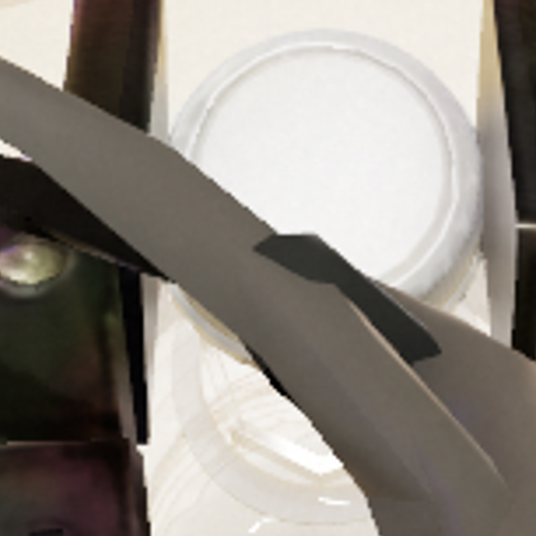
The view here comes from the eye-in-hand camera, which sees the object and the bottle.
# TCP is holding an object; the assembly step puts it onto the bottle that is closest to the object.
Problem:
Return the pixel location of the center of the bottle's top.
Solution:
(325, 341)

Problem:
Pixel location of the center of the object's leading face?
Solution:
(318, 208)

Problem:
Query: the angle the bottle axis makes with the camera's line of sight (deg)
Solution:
13.6

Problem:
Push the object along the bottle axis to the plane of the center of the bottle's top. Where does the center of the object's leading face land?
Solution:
(320, 300)

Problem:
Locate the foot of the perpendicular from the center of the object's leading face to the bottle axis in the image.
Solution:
(325, 254)

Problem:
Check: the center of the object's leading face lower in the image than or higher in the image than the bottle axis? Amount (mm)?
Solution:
4.0 mm higher

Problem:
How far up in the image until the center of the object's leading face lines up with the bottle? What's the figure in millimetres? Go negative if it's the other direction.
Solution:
-4.0

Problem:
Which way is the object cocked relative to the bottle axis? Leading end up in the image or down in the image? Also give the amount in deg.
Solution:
1.4 degrees up
